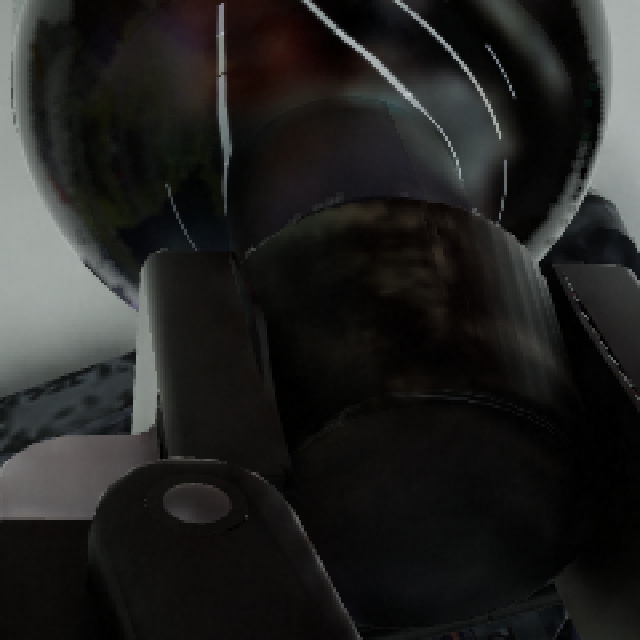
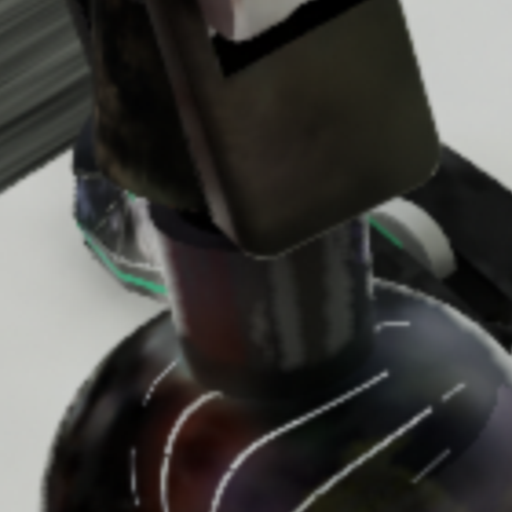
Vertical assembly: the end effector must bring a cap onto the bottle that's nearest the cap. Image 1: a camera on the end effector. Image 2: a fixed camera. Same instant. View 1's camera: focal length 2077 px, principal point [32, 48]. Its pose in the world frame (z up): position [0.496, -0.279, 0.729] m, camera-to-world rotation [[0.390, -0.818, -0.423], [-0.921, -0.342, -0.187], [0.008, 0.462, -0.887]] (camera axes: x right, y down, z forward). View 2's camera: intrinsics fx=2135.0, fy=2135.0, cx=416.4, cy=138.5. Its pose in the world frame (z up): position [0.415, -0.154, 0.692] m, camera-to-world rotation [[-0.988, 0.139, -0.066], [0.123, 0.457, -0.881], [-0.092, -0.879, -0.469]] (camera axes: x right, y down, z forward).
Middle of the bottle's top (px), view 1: [372, 310]
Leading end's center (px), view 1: [378, 323]
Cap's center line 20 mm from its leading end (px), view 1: [418, 518]
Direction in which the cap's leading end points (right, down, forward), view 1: [-0.01, -0.59, 0.80]
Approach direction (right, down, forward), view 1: [-0.01, -0.46, 0.89]
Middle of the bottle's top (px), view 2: [256, 193]
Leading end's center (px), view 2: [229, 156]
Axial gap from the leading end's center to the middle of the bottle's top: 5 mm
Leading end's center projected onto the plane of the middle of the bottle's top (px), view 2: [236, 203]
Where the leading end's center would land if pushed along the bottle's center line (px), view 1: [367, 284]
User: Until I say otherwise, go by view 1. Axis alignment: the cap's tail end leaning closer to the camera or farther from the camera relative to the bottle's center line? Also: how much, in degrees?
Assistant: Farther, 8.6 deg
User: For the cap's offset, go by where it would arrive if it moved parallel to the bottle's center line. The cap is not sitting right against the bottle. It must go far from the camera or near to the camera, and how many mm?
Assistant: Far from the camera, by 3 mm.
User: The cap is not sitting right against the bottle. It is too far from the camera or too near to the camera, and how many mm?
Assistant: Too near to the camera, by 3 mm.
